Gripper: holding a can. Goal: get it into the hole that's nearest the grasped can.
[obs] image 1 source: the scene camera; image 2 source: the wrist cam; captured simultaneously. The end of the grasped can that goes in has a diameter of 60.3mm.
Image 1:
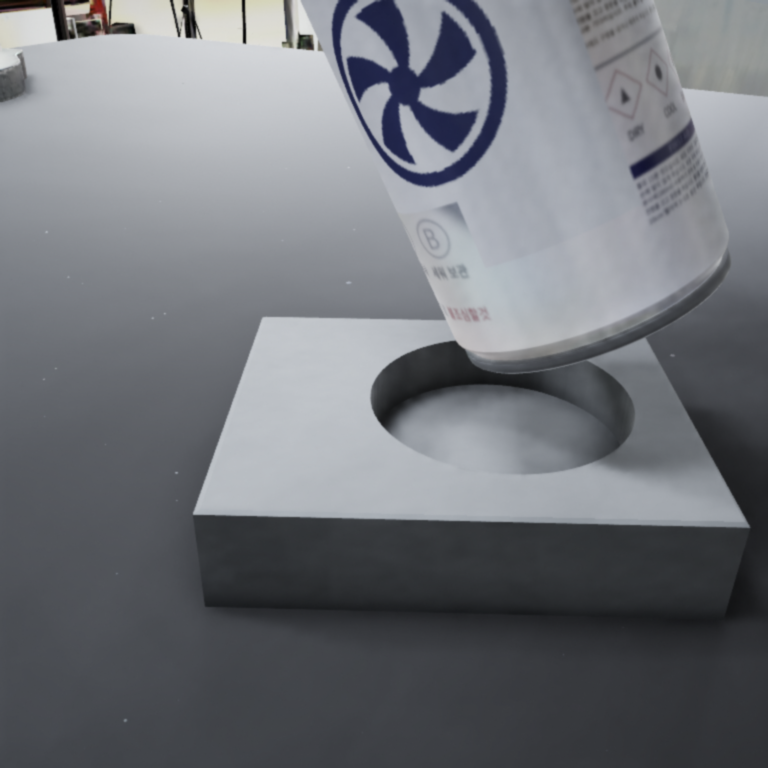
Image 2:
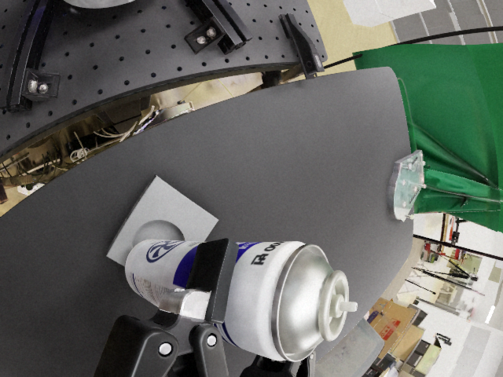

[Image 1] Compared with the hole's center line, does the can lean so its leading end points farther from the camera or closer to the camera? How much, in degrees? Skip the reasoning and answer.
Closer, 3°

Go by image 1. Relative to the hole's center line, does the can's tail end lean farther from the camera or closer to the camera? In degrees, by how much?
Farther, 3°

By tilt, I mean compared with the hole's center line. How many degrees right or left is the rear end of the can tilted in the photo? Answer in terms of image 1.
27° left.

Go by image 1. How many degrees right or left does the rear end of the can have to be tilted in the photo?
27° right.

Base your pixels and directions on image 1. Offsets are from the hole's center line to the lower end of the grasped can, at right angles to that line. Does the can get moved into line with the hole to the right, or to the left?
left

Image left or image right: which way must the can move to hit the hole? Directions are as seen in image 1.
Image left
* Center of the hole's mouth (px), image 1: (500, 397)
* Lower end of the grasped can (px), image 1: (592, 305)
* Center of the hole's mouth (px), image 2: (159, 246)
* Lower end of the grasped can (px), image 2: (151, 268)
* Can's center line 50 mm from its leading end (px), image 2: (175, 276)
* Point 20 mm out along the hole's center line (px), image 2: (161, 253)
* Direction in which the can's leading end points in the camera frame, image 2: [-0.76, 0.16, 0.62]
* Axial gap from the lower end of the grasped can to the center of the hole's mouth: 24.8 mm
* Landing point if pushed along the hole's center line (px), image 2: (149, 258)
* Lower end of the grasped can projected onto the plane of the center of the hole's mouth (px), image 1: (578, 403)
